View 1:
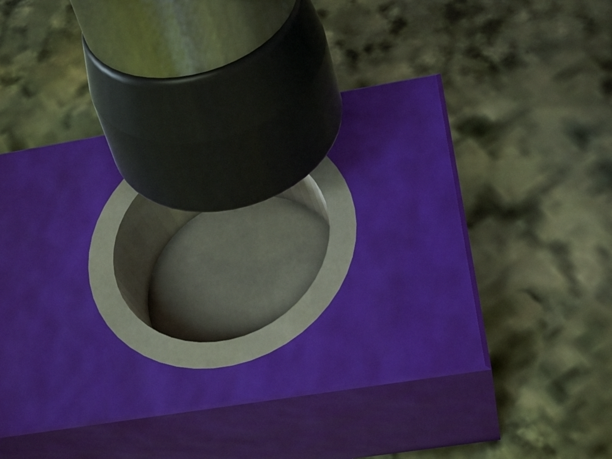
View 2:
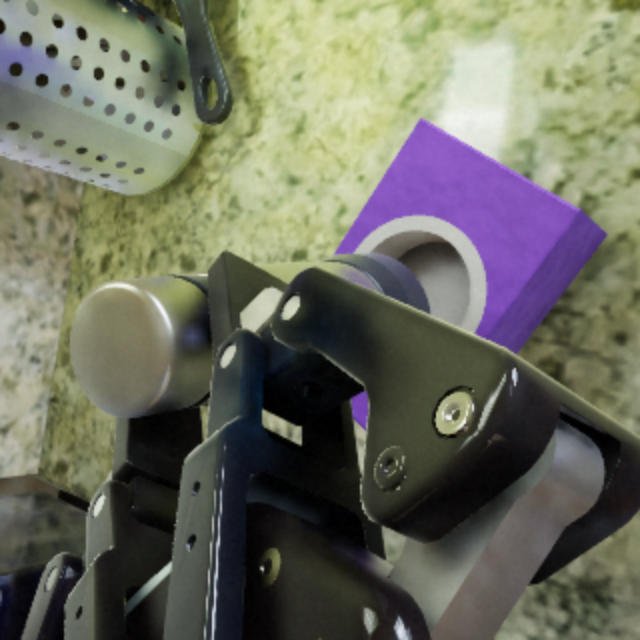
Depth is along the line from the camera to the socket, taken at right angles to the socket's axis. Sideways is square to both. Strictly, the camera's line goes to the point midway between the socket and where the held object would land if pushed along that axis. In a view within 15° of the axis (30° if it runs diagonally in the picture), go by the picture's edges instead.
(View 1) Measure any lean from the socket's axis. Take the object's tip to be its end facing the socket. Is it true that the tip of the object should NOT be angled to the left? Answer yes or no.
yes

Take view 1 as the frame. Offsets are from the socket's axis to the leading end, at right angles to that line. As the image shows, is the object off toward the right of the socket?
Yes

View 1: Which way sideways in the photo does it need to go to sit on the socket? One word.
left

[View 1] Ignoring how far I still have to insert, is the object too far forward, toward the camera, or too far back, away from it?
It's too far back.

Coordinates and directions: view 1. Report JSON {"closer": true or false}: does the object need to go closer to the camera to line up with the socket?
{"closer": true}

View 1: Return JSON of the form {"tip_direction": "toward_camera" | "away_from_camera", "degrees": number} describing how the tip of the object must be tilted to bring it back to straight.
{"tip_direction": "away_from_camera", "degrees": 8}
